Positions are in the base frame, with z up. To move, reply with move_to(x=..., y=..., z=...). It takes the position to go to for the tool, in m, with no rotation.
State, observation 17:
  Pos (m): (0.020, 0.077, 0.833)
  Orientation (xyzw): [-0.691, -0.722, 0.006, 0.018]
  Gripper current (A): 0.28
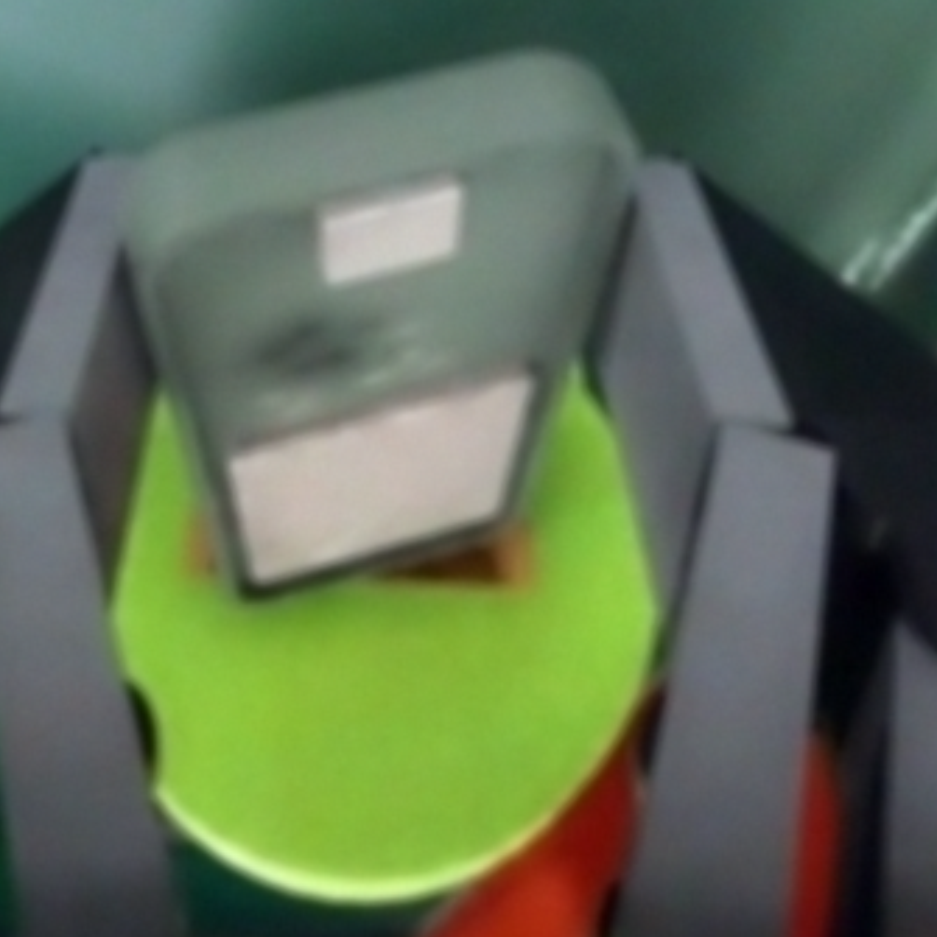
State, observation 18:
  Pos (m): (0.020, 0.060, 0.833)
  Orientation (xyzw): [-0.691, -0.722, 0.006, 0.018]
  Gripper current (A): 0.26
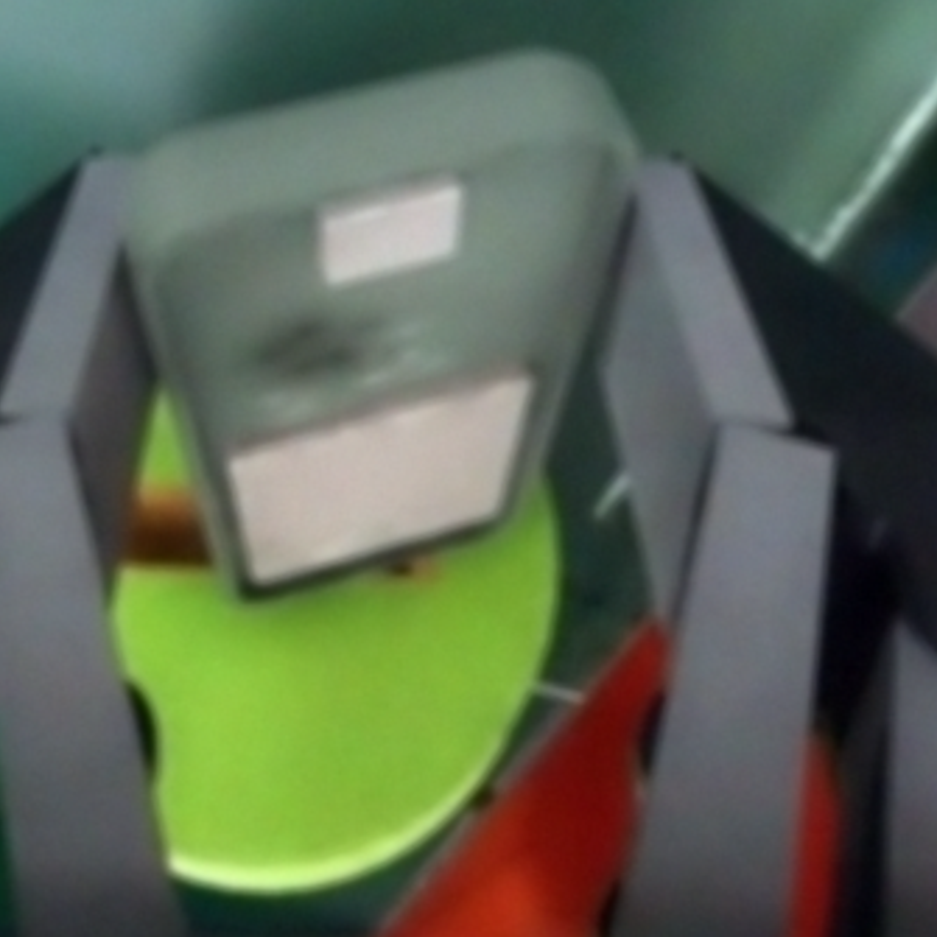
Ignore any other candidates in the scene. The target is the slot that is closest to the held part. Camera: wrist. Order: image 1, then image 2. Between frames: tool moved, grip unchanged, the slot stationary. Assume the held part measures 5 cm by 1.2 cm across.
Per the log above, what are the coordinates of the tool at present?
(0.020, 0.060, 0.833)
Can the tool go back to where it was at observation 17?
move_to(x=0.020, y=0.077, z=0.833)
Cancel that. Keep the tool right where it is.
move_to(x=0.020, y=0.060, z=0.833)
